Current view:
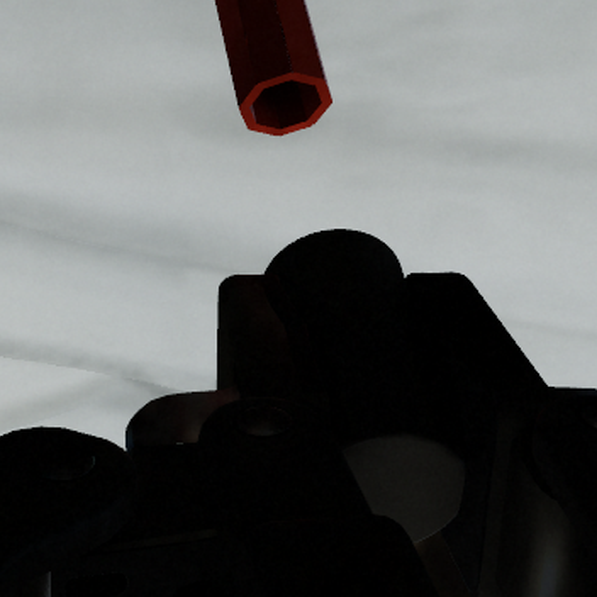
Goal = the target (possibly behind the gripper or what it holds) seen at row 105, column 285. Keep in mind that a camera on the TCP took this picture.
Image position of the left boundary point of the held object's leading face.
(261, 302)

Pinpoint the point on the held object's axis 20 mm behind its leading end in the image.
(359, 396)

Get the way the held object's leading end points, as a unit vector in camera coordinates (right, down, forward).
[0.01, -0.62, 0.79]

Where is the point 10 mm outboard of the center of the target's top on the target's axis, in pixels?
(299, 162)

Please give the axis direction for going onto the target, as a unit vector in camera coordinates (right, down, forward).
[-0.08, -0.82, 0.56]

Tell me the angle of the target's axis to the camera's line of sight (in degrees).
50

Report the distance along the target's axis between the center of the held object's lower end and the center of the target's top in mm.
32.5 mm

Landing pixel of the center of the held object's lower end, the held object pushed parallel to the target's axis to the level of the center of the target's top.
(281, 84)

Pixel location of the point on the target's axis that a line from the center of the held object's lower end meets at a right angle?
(334, 303)

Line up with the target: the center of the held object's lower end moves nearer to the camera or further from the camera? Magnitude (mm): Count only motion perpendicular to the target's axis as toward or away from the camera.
4.2 mm further

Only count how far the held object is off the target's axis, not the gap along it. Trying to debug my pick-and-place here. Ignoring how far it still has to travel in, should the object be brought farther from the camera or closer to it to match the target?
Farther

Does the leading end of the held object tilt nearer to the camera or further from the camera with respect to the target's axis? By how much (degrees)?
18° further
